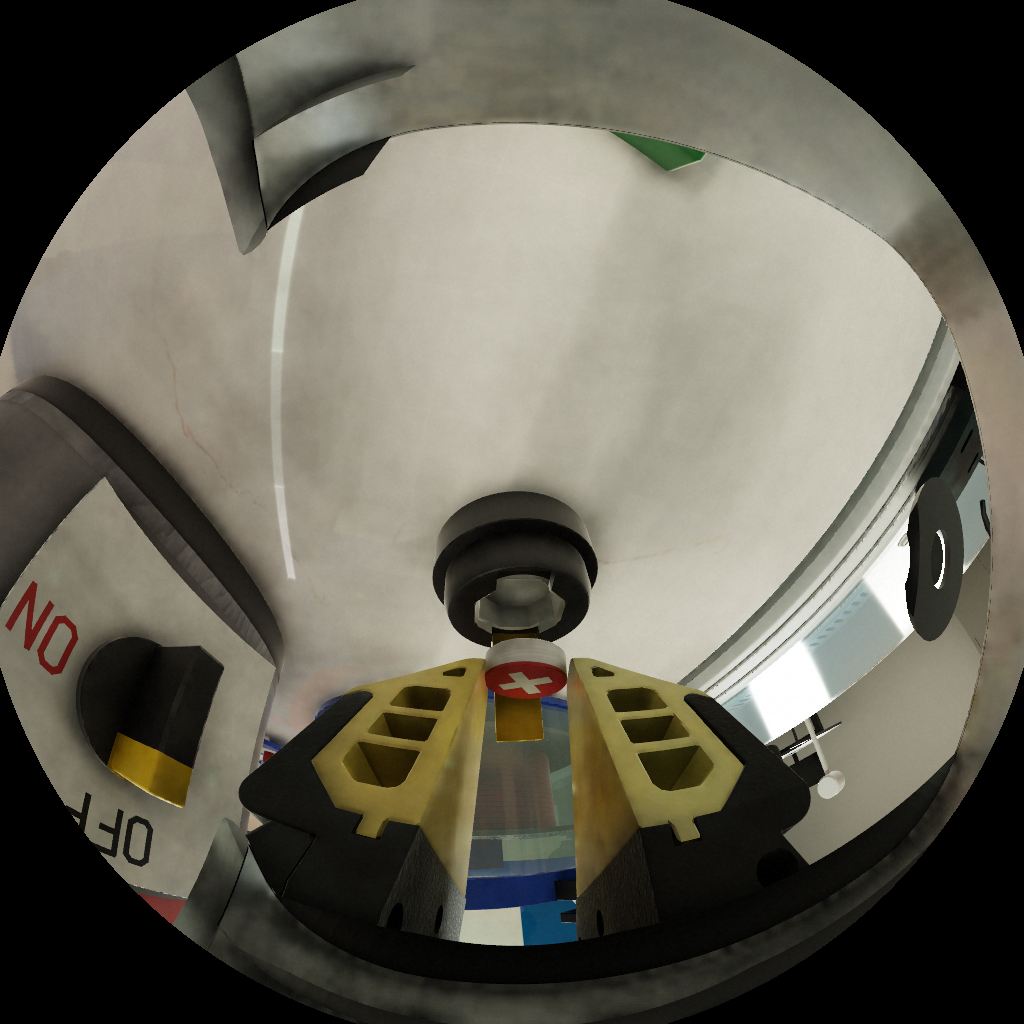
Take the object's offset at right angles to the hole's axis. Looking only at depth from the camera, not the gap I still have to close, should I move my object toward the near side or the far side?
Toward the near side.
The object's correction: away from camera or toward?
Toward the camera.
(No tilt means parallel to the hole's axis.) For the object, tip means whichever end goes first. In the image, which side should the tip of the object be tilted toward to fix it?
Left
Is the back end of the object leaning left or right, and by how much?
Left, 6°
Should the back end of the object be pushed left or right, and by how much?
Right, 6°
